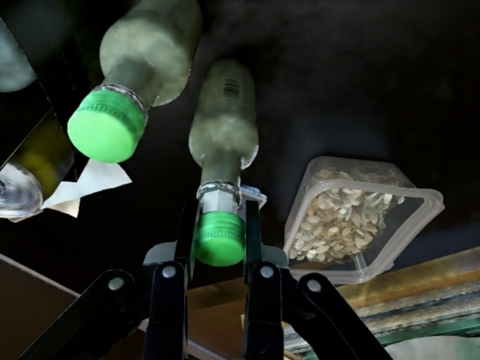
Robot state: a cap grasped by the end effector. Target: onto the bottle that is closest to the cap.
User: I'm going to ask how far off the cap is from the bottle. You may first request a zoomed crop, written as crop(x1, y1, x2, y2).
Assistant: crop(180, 190, 280, 290)
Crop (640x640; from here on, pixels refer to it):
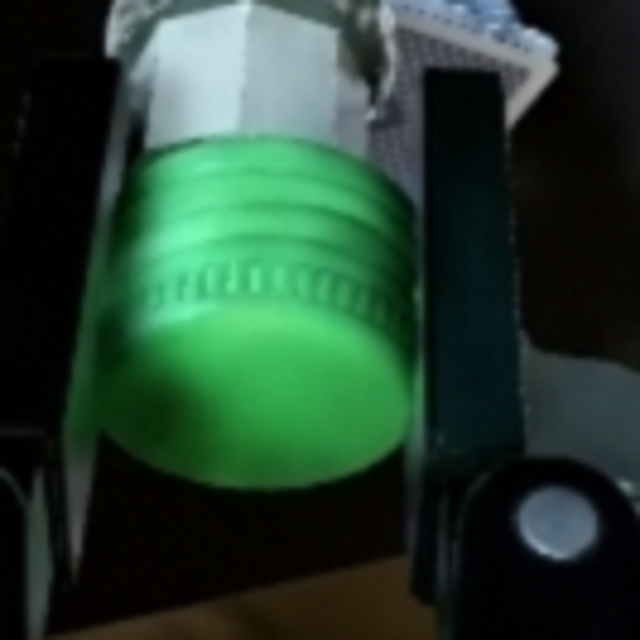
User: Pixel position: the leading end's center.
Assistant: x=266, y=225
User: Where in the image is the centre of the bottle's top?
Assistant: x=236, y=212
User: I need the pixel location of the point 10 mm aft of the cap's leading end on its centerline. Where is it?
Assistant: x=260, y=329
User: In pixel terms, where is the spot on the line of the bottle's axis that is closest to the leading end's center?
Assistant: x=236, y=222
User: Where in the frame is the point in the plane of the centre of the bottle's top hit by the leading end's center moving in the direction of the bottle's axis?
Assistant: x=267, y=214
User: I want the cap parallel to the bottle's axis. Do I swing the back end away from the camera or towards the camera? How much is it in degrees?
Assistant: 0°
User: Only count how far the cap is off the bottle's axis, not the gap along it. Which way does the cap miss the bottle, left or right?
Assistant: right
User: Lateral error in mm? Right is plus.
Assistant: 2.4 mm
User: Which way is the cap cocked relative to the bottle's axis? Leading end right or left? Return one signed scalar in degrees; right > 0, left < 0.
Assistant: -1
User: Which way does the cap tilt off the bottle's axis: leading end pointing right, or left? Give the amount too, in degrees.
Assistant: 1° left
